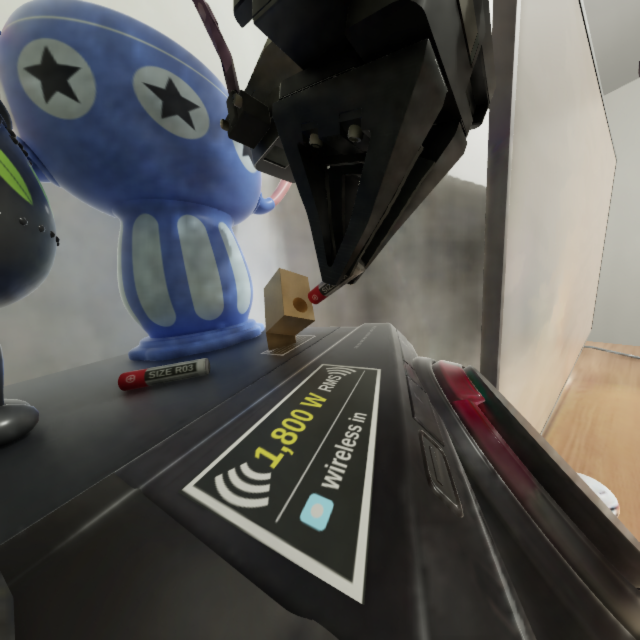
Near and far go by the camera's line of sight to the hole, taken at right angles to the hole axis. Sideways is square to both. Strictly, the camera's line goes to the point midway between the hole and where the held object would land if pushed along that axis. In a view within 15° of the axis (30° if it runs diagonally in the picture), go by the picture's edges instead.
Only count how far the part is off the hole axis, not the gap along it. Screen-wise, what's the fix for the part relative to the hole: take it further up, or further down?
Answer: Take it further up on the screen.

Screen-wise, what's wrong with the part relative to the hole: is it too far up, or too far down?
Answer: It's too far down on the screen.

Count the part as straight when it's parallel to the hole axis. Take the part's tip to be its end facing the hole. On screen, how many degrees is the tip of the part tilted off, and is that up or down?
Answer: 3.0°, up

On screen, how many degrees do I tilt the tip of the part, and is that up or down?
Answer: 3.0°, down

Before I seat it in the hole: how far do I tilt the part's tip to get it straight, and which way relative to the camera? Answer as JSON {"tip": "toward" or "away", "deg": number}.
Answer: {"tip": "toward", "deg": 2.2}

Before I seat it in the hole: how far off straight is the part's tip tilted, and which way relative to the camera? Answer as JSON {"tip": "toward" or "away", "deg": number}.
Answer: {"tip": "away", "deg": 2.2}

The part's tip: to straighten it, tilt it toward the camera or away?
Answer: Toward, by 2.2°.
